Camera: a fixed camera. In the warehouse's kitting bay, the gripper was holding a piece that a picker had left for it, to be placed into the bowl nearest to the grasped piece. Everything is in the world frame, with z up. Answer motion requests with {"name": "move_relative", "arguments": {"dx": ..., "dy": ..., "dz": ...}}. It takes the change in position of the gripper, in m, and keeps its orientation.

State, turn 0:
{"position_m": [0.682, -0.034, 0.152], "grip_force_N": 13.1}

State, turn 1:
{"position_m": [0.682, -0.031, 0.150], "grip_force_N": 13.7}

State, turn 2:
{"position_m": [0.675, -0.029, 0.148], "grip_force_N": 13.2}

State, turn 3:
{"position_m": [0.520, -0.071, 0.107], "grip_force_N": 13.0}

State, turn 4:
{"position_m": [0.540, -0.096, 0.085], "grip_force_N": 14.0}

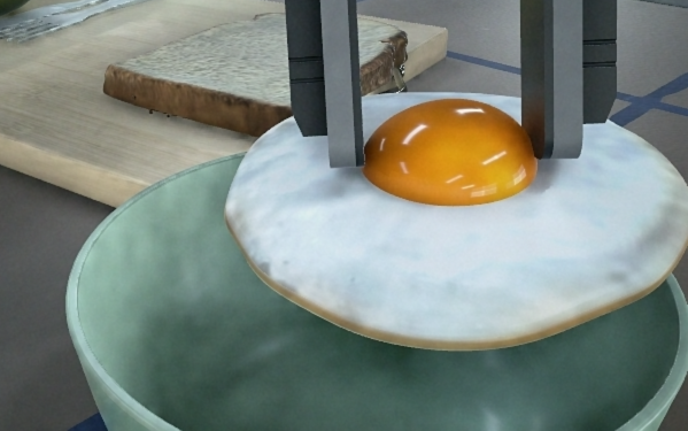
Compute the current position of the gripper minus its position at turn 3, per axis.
[0.020, -0.025, -0.022]

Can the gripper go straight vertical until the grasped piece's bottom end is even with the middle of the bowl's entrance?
{"name": "move_relative", "arguments": {"dx": 0.000, "dy": 0.000, "dz": -0.008}}
